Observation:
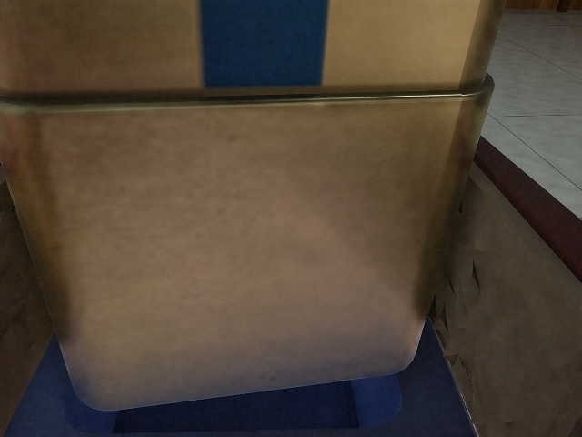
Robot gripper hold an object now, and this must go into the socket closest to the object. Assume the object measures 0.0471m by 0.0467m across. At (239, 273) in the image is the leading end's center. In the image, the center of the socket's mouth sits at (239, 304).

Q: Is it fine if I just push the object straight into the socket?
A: Not yet. Twist the object 7° clockwise, as seen from its top. Then slide it straight in.

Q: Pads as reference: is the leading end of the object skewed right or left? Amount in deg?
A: 0°

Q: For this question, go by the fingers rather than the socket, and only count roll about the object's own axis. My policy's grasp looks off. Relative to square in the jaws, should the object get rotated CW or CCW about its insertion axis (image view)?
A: CW

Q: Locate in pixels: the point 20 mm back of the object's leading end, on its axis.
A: (238, 169)

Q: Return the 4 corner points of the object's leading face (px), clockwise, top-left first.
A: (105, 203), (339, 189), (427, 371), (66, 418)

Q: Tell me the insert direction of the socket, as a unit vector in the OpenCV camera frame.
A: [-0.06, 0.82, 0.57]

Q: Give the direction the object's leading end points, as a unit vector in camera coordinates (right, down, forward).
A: [-0.05, 0.81, 0.59]

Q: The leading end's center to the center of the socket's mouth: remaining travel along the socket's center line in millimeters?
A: 7 mm

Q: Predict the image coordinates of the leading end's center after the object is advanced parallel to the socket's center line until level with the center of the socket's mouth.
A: (239, 304)
